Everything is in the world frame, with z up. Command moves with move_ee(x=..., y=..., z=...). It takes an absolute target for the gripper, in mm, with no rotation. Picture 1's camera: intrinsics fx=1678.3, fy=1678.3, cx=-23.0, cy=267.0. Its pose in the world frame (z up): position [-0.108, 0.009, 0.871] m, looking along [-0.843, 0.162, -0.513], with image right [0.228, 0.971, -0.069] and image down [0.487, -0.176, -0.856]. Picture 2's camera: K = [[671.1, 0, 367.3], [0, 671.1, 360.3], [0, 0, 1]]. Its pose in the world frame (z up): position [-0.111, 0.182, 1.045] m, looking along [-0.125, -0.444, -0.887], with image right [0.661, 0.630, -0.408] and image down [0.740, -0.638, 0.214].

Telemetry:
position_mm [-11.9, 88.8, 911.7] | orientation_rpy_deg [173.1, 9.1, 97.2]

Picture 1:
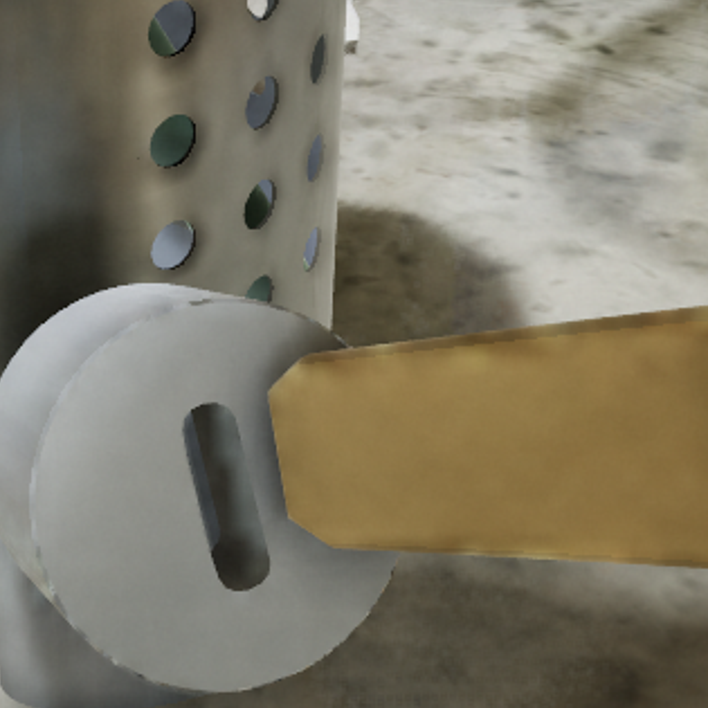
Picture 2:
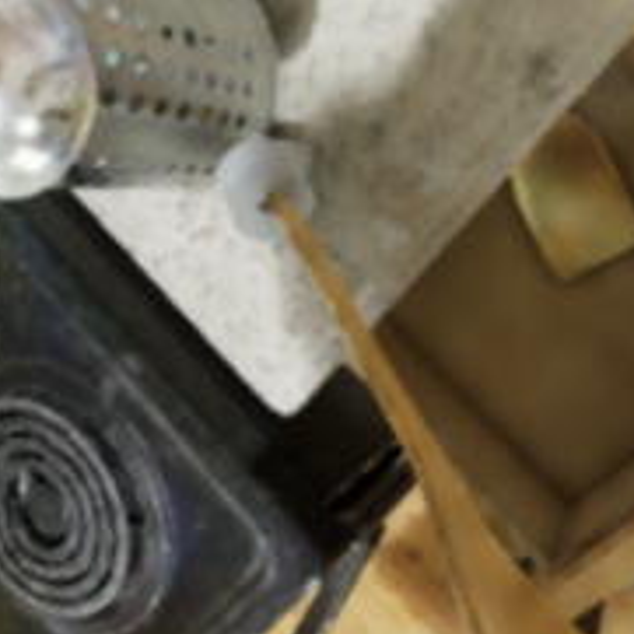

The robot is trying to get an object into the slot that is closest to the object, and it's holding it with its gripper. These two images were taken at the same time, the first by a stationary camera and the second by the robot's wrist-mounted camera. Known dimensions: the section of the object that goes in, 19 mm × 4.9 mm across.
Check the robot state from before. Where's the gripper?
[-11.9, 88.8, 911.7]
